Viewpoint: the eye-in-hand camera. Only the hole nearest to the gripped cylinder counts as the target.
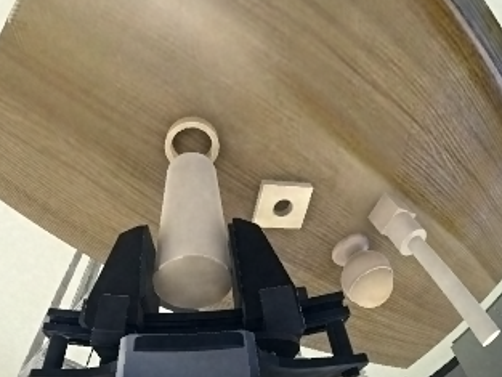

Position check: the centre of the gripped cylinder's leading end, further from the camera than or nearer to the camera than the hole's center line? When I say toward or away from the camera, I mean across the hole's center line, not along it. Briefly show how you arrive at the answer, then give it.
Leading end at (191, 174), hole at (191, 148)
Gap along the axis ≈ 52.8 mm
Pushed straight in, it lands at (191, 143)
Its miss has a component of 4.9 px nearer to the camera
Scale that way ≈ 1.24 px/mm
Offset = 4.9 / 1.24 = 4.0 mm
Answer: nearer
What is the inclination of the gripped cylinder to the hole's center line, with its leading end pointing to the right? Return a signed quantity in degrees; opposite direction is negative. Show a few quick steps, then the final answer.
Leading end at (191, 174)
50 mm back along its center line: (192, 222)
If it were straight, that would be at (190, 222)
The difference has a component of 1.8 px to the right
At about 2.18 px/mm, that's 1.8 / 2.18 = 0.8 mm
Its back end leans asin(0.8 / 50) = 1° that way, so its leading end points to the left
Answer: -1
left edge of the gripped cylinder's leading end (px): (167, 174)
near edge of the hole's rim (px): (192, 127)
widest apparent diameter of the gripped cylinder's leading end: 49 px
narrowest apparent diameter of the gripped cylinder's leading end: 43 px
